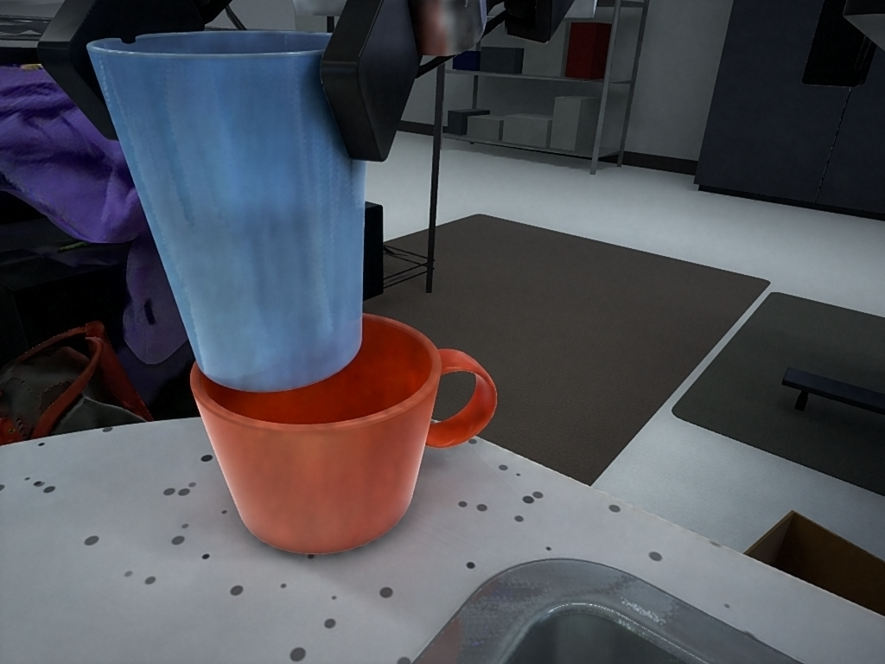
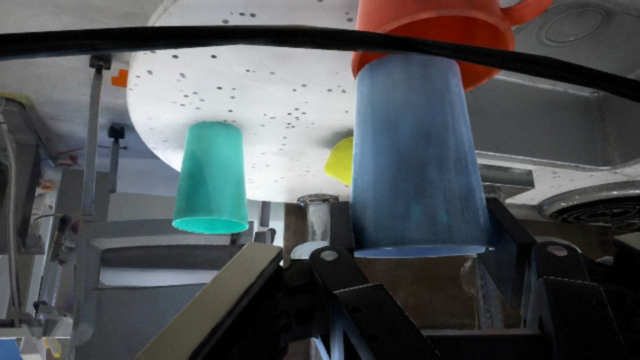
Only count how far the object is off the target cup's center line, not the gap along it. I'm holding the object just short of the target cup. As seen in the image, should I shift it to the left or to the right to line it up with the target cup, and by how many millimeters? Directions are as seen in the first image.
To the right, 8.7 mm

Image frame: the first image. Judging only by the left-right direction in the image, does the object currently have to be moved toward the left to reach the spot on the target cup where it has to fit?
No

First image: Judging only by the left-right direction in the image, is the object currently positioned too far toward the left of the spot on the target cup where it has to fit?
Yes

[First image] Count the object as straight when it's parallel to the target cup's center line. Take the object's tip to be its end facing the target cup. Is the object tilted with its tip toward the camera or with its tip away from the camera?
It's tilted 4.5° with its tip away from the camera.

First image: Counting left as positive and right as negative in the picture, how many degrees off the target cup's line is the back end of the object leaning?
2.7°

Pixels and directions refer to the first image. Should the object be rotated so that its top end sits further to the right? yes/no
yes

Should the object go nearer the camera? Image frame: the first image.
Yes
